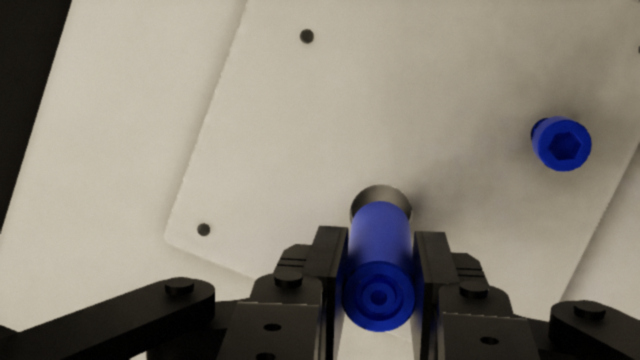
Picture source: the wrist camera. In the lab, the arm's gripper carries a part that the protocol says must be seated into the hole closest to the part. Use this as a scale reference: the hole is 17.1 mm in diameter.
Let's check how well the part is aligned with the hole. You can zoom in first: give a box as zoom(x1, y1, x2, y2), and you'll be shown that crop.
zoom(300, 130, 480, 310)
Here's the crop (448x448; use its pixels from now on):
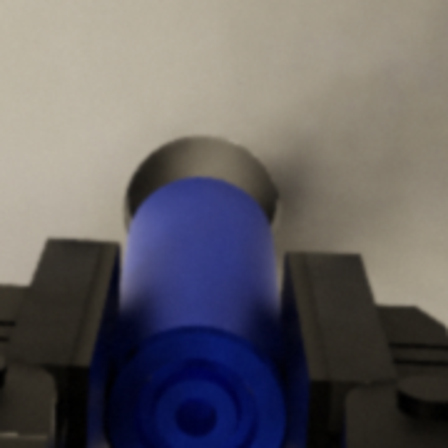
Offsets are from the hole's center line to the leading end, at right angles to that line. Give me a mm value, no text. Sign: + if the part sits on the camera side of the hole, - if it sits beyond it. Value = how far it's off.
-3
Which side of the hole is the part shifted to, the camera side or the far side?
The far side, 3 mm.
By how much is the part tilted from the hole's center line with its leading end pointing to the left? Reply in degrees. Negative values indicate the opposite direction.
0
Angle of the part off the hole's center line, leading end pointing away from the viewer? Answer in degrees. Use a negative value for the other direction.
-1
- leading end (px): (200, 246)
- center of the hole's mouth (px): (202, 211)
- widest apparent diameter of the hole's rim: 155 px
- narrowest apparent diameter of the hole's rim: 148 px
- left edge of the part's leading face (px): (126, 244)
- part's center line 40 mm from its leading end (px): (196, 378)
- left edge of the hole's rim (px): (124, 209)
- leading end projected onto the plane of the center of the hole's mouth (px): (200, 237)
